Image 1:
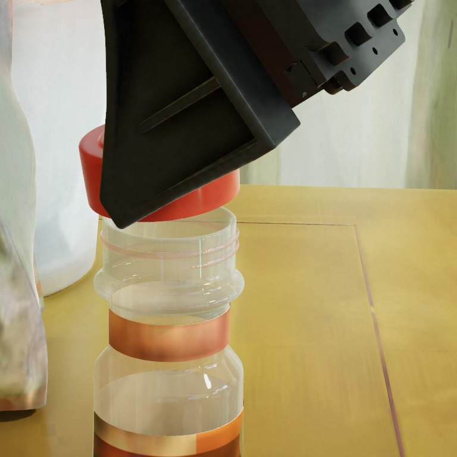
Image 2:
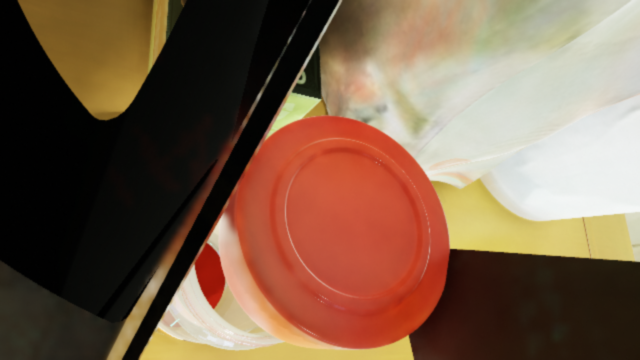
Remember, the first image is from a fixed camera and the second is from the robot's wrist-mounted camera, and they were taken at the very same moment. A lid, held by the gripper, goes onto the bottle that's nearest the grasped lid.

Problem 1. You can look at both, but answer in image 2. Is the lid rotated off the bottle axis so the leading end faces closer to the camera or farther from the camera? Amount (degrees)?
farther, 1°

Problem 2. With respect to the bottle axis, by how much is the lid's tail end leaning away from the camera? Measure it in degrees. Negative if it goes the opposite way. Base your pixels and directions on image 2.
-1

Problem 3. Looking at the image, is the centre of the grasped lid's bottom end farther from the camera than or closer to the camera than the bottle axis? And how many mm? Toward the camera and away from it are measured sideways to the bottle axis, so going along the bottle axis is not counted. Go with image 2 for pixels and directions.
farther, 9.9 mm

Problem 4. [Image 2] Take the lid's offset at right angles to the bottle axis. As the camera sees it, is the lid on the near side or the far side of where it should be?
the far side

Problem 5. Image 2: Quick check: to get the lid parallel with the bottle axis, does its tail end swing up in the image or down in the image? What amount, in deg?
down, 7°
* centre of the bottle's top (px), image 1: [169, 217]
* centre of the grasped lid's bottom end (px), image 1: [164, 193]
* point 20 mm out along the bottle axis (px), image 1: [170, 159]
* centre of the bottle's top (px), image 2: [274, 252]
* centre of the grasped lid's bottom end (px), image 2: [316, 242]
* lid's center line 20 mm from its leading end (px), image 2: [354, 220]
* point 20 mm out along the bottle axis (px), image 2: [310, 241]
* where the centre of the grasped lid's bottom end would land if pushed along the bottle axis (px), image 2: [307, 245]
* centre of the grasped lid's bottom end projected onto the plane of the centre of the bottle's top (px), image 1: [164, 208]

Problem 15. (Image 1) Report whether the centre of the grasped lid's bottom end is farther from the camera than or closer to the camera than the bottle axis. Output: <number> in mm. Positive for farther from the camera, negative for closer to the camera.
+9.7

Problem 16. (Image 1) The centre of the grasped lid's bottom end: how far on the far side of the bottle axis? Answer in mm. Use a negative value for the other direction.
+9.7
